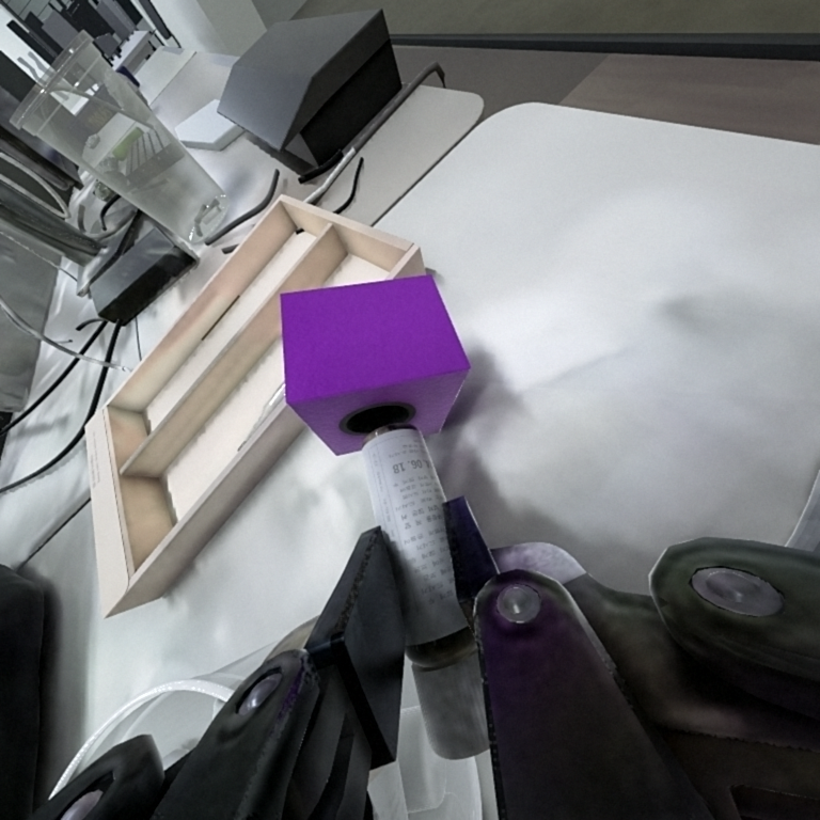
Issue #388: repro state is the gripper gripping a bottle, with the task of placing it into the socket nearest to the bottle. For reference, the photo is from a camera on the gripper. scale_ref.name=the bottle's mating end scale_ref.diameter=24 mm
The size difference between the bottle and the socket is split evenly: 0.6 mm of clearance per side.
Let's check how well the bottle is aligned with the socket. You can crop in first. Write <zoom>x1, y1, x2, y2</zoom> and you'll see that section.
<zoom>160, 300, 590, 730</zoom>
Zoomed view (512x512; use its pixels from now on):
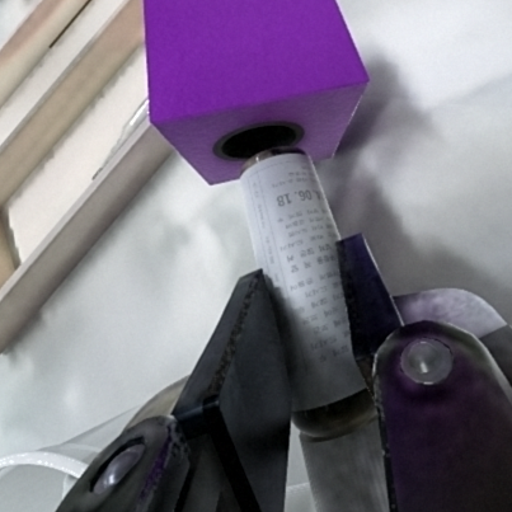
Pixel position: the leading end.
(274, 164)
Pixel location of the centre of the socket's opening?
(260, 143)
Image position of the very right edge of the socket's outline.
(296, 135)
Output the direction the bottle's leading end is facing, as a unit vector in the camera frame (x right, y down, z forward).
[-0.29, -0.80, 0.53]
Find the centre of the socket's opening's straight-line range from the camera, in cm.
9.7 cm
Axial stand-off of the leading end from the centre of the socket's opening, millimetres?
8 mm
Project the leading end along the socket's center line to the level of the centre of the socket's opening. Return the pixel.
(269, 143)
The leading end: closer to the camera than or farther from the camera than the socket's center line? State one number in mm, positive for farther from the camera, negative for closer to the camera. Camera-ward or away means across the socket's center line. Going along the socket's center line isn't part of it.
2
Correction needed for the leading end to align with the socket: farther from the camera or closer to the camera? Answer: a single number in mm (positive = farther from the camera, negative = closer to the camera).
-2
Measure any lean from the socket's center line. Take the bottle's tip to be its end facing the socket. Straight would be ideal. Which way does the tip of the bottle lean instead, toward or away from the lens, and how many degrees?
Away from the lens, 9.3°
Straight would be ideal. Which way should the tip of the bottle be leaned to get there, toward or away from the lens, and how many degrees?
Toward the lens, 9.3°
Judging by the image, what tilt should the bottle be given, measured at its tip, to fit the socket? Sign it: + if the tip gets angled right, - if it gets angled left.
2.5°
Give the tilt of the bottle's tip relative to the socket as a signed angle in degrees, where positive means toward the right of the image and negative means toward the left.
-2.5°
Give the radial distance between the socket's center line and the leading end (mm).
3
